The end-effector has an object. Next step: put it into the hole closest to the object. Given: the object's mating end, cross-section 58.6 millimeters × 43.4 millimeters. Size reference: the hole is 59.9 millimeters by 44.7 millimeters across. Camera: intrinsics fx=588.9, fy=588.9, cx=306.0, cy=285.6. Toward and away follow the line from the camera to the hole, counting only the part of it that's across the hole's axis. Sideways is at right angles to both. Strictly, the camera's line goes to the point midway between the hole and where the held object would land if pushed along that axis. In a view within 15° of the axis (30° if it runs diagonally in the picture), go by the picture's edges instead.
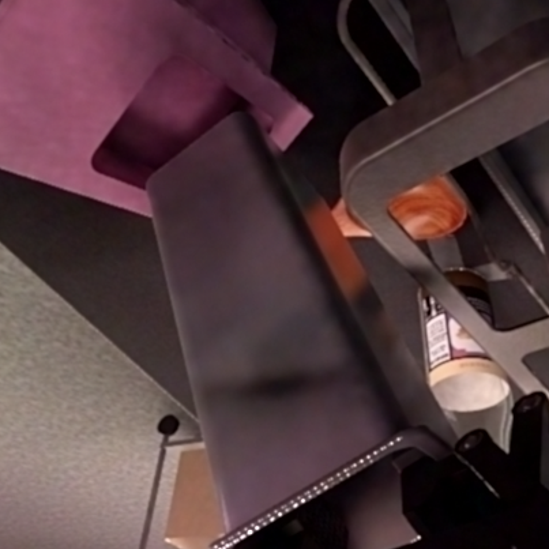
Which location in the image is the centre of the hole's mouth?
[191, 142]

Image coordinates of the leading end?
[241, 196]

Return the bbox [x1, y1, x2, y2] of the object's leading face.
[137, 102, 330, 268]

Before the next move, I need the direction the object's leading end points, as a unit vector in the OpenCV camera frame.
[-0.32, -0.71, 0.63]

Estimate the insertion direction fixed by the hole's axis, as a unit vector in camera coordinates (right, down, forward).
[-0.60, -0.69, 0.41]

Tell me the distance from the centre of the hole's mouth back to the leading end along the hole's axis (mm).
17 mm

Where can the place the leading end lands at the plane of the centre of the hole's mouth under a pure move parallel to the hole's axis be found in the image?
[216, 167]

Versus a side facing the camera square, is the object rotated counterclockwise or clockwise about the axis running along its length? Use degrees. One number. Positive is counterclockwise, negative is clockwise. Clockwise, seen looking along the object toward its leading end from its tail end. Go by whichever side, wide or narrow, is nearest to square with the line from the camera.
19

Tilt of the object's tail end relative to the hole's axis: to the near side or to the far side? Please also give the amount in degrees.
Near side, 17°

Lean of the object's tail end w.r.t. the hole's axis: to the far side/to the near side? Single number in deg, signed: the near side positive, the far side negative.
17

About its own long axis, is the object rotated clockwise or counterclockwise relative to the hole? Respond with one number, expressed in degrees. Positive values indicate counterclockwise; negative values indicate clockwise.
-9

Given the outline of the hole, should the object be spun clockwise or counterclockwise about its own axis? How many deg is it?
Counterclockwise, 9°

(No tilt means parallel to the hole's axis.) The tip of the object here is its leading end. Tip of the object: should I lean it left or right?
Left.

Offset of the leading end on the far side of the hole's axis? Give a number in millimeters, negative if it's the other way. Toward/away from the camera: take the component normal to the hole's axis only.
19

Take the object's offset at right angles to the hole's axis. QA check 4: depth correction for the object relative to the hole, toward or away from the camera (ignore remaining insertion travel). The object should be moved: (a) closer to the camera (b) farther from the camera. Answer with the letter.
a
